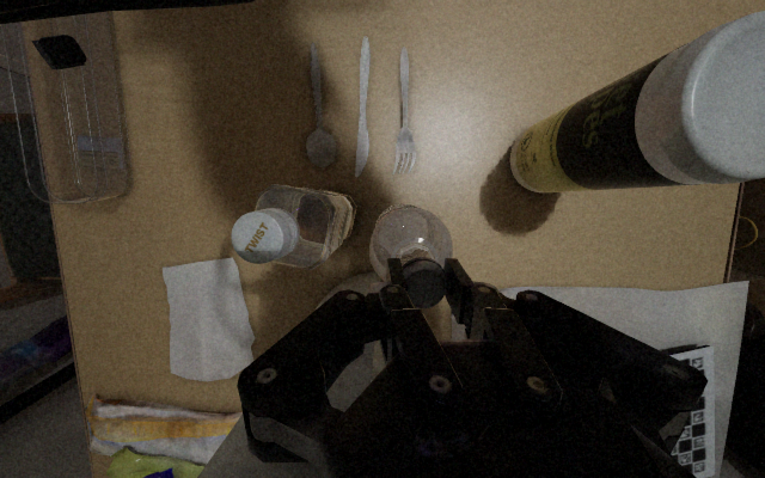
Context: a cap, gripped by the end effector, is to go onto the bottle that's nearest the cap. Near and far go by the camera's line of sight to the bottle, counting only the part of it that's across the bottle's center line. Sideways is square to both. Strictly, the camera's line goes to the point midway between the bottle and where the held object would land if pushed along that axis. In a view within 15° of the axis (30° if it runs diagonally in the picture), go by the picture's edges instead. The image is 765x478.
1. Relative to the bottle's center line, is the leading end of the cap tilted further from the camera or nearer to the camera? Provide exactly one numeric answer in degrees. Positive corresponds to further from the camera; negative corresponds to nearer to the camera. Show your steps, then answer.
Leading end at (421, 280)
10 mm back along its center line: (424, 288)
If it were straight, that would be at (423, 285)
The difference has a component of 3.1 px further from the camera
At about 1.7 px/mm, that's 3.1 / 1.7 = 1.8 mm
Its tail end leans asin(1.8 / 10) = 10° that way, so its leading end points nearer to the camera
Final answer: -10

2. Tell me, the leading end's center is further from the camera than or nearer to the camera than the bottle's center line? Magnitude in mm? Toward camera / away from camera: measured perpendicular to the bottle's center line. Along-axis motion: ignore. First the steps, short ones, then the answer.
Leading end at (421, 280), bottle at (415, 264)
Gap along the axis ≈ 5.4 mm
Pushed straight on, it lands at (420, 277)
Its miss has a component of 14.0 px further from the camera
Scale that way ≈ 1.58 px/mm
Offset = 14.0 / 1.58 = 8.9 mm
Final answer: 8.9 mm further
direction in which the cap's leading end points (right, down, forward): [-0.04, -0.31, 0.95]
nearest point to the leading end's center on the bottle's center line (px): (416, 266)
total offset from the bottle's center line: 8.9 mm
